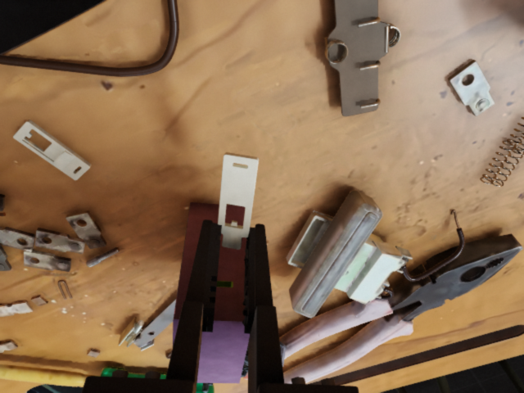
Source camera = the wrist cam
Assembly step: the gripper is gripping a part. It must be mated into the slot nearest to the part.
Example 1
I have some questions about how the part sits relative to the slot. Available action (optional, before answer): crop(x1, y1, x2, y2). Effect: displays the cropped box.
crop(160, 140, 330, 310)
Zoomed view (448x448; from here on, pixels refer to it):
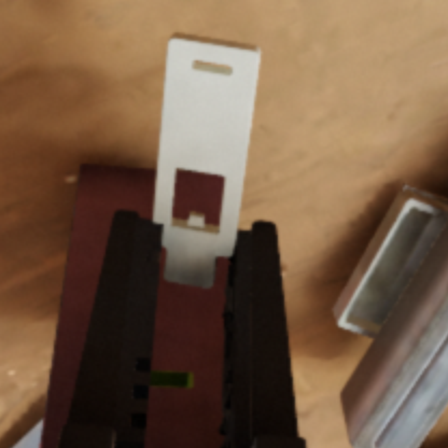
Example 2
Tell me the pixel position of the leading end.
(189, 280)
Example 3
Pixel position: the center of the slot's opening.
(149, 378)
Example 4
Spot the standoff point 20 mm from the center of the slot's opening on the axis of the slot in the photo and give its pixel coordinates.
(159, 291)
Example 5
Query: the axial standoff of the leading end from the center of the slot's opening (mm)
23 mm
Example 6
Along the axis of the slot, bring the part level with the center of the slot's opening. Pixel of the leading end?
(175, 379)
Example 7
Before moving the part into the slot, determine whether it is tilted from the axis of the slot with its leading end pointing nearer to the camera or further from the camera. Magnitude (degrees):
nearer, 8 degrees
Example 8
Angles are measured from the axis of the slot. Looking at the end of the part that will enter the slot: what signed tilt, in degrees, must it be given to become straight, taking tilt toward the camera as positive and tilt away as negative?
-8°
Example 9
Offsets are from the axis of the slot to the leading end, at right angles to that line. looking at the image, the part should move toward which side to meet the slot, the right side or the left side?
the left side
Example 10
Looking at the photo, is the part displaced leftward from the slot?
No
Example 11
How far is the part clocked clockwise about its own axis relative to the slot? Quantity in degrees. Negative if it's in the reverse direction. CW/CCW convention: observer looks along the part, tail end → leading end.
11
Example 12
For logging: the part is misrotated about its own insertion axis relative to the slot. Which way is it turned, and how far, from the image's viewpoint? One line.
clockwise 11 degrees
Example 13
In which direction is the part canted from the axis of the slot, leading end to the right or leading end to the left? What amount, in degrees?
right, 1 degree
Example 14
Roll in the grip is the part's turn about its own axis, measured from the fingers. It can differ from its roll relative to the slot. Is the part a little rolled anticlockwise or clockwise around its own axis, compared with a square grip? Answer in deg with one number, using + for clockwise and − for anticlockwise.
9
